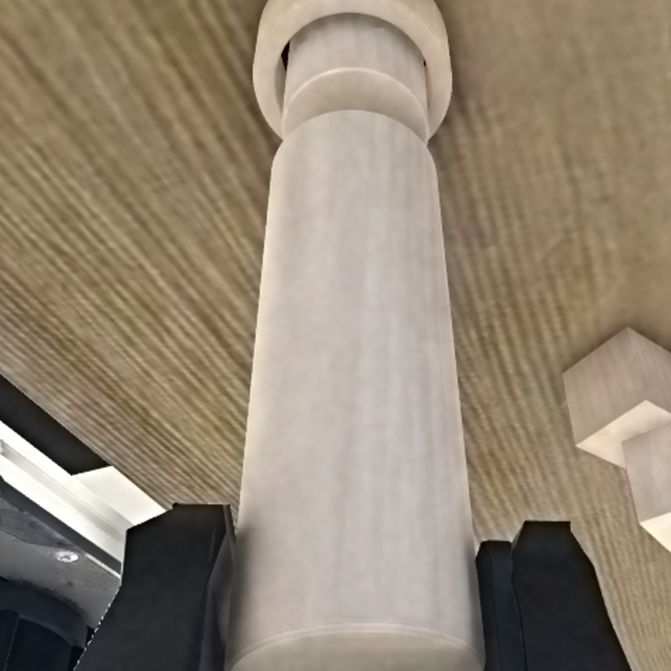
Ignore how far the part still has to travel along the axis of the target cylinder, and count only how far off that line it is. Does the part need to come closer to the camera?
No.
